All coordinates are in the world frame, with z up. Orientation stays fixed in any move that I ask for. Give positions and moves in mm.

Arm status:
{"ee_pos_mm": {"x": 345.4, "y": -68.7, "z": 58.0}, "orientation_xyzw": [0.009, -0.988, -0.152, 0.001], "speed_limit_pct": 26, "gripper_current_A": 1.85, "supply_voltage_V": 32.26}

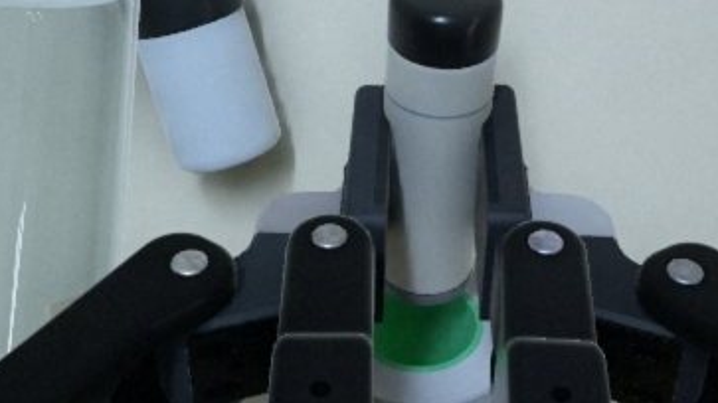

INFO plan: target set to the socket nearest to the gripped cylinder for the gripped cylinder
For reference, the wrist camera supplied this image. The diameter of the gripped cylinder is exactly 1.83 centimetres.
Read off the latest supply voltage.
32.26 V
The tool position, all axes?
{"x": 345.4, "y": -68.7, "z": 58.0}
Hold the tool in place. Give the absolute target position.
{"x": 345.4, "y": -68.7, "z": 58.0}
